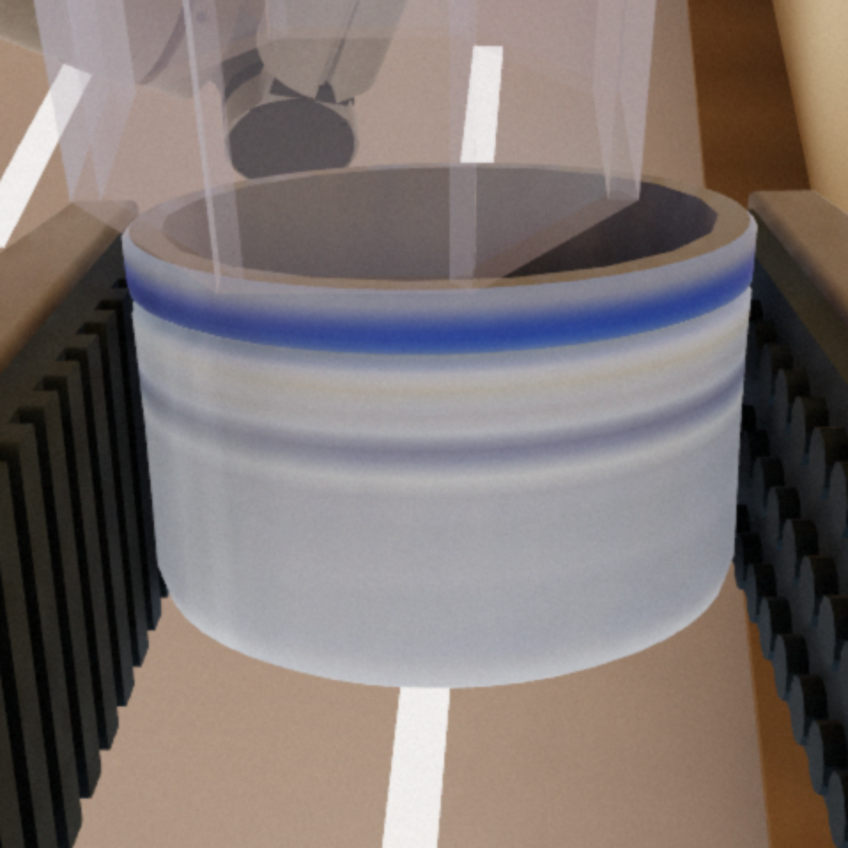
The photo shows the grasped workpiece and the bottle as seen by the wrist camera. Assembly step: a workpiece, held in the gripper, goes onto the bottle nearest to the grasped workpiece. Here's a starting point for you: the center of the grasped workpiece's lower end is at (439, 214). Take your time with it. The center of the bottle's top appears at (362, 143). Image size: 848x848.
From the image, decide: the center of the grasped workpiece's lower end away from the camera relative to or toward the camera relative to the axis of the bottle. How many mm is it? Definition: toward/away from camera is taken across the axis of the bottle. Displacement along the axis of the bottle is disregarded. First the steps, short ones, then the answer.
Leading end at (439, 214), bottle at (362, 143)
Gap along the axis ≈ 6.9 mm
Pushed straight on, it lands at (438, 97)
Its miss has a component of 44.2 px away from the camera
Scale that way ≈ 9.51 px/mm
Offset = 44.2 / 9.51 = 4.6 mm
Final answer: away, 4.6 mm

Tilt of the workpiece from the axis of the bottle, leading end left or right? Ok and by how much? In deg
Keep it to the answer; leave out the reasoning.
0°

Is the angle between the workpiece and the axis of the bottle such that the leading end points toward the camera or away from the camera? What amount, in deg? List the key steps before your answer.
Leading end at (439, 214)
20 mm back along its center line: (445, 554)
If it were straight, that would be at (441, 494)
The difference has a component of 73.5 px toward the camera
At about 11.02 px/mm, that's 73.5 / 11.02 = 6.7 mm
Its back end leans asin(6.7 / 20) = 20° that way, so its leading end points away from the camera
Final answer: away, 20°
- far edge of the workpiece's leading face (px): (432, 161)
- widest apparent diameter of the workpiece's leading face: 636 px
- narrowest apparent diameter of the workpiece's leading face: 130 px
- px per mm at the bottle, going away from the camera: 10.0
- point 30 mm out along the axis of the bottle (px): (381, 584)
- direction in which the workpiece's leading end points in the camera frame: [-0.02, -0.93, -0.37]
